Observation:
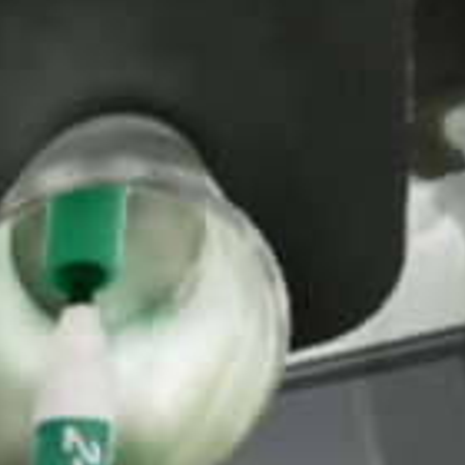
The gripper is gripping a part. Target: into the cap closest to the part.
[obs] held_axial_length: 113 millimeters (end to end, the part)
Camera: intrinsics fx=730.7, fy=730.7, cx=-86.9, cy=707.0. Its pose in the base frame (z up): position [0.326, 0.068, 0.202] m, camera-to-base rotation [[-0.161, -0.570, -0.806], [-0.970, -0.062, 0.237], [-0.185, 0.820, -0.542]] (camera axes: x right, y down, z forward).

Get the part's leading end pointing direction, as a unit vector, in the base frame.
[0.66, 0.00, -0.75]
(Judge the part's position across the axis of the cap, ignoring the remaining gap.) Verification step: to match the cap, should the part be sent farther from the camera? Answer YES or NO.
YES
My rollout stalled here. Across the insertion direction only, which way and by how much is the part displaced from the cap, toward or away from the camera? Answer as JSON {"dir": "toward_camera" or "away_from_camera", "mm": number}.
{"dir": "toward_camera", "mm": 4.0}
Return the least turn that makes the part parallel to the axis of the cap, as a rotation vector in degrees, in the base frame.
[0, 7, 0]
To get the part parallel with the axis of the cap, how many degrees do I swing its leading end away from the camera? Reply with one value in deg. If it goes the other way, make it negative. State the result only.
7
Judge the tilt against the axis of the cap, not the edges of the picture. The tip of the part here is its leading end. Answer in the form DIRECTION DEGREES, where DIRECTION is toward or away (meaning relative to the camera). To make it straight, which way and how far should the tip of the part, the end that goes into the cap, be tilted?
away 7
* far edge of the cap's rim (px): x=78, y=293
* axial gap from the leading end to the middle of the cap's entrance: 2.7 mm
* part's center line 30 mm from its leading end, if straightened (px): x=70, y=418
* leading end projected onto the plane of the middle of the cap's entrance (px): x=79, y=266
